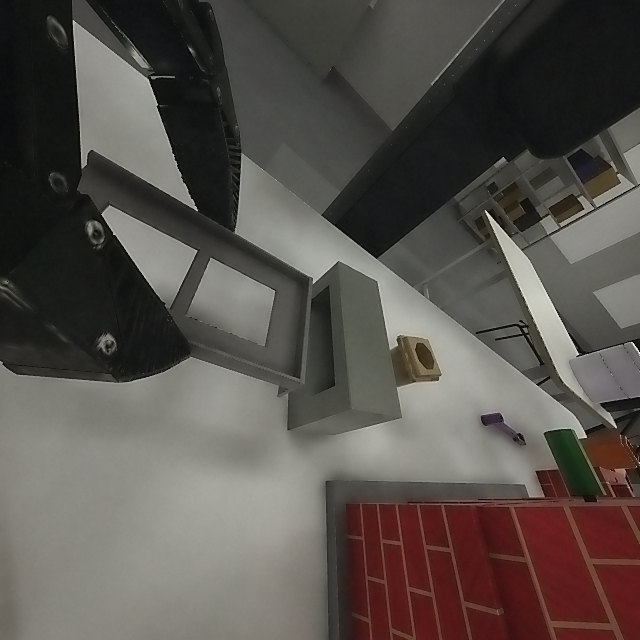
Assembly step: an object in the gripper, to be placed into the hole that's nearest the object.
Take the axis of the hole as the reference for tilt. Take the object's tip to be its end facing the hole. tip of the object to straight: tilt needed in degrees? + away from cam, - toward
+3°
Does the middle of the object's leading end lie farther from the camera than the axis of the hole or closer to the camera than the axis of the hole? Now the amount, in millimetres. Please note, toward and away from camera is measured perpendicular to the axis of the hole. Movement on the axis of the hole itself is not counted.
Closer, 14 mm
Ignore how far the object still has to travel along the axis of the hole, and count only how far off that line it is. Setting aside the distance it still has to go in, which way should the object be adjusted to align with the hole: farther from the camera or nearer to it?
Farther
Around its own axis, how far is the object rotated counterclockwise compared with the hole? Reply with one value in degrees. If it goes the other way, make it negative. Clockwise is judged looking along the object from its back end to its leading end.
1
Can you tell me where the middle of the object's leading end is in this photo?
(298, 332)
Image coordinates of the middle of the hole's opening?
(320, 337)
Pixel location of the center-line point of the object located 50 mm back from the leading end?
(223, 298)
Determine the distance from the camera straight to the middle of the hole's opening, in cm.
20.1 cm
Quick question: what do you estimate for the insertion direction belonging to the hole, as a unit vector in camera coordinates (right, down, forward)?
[0.80, 0.30, 0.52]
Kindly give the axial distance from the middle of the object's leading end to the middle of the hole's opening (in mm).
26 mm
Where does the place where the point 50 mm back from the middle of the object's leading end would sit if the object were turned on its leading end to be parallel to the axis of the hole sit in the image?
(220, 307)
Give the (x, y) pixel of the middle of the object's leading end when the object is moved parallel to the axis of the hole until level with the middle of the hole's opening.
(330, 343)
